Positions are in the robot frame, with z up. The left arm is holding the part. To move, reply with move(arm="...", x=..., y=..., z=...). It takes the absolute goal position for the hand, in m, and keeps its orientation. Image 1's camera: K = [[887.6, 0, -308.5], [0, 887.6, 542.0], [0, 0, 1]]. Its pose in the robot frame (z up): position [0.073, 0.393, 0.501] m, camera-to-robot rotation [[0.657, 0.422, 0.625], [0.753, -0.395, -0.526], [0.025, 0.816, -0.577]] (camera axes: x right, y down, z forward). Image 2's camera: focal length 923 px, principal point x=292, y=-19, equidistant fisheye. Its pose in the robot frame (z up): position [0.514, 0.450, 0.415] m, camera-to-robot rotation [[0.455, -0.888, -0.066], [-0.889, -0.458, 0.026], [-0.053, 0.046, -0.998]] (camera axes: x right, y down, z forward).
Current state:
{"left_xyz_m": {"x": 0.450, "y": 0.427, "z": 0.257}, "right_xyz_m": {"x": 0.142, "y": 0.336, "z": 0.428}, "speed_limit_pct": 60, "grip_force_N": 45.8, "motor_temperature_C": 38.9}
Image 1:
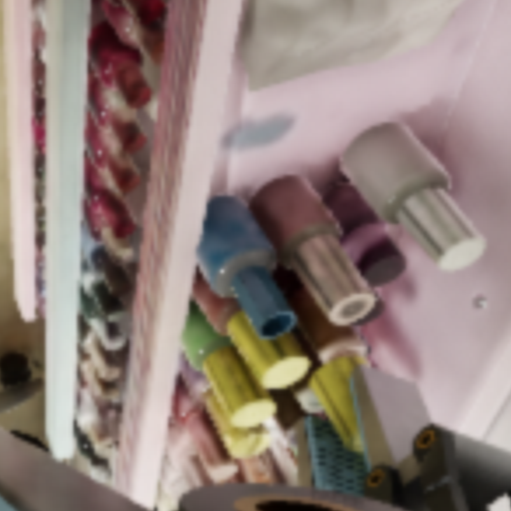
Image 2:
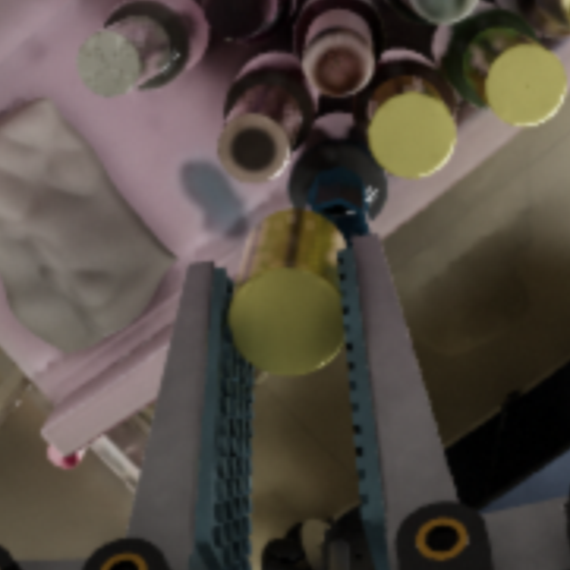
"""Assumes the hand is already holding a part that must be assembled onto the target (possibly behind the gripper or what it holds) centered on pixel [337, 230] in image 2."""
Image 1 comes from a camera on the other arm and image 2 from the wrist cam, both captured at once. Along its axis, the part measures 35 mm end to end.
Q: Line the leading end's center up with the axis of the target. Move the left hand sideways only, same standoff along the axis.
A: move(arm="left", x=0.449, y=0.417, z=0.257)
